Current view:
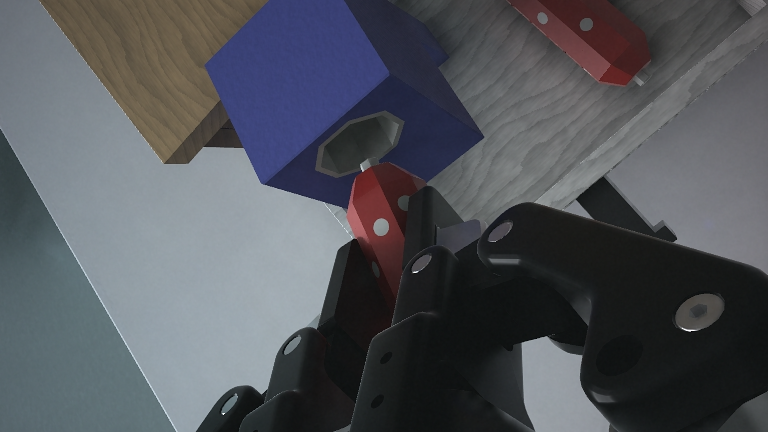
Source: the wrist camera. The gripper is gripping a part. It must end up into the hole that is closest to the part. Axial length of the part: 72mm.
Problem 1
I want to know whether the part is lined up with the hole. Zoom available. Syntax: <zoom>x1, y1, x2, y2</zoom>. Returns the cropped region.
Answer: <zoom>260, 70, 480, 290</zoom>
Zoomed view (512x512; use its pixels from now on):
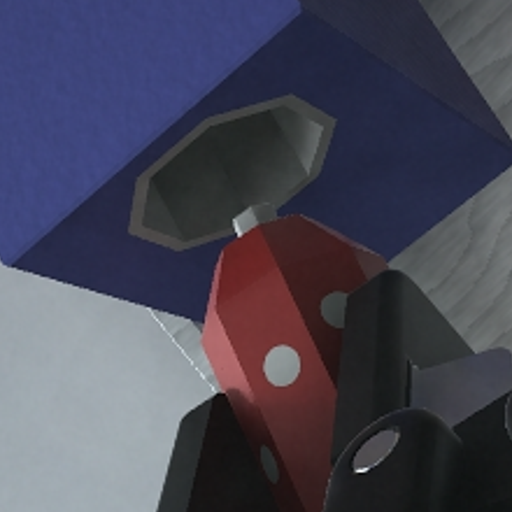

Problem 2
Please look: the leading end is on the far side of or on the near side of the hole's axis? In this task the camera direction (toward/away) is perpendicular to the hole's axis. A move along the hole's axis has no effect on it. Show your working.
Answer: Leading end at [252, 214], hole at [232, 176]
Gap along the axis ≈ 4.2 mm
Pushed straight in, it lands at [237, 187]
Its miss has a component of 11.7 px to the far side
Scale that way ≈ 4.12 px/mm
Offset = 11.7 / 4.12 = 2.8 mm
Answer: far side

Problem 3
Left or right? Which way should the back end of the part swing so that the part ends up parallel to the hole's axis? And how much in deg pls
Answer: 4° right

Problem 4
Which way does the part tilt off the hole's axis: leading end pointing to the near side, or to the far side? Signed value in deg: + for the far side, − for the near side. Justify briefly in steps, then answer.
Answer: If it were straight, the part would be seen about 62° from end-on
It's seen about 67° from end-on
Its back end leans 67 - 62 = 5° to the far side, so its leading end points to the near side
Answer: -5
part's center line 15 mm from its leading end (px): [302, 321]
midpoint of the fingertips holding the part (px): [339, 398]
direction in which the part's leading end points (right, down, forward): [-0.40, -0.86, 0.31]
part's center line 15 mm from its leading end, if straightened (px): [308, 313]
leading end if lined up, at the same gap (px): [248, 203]
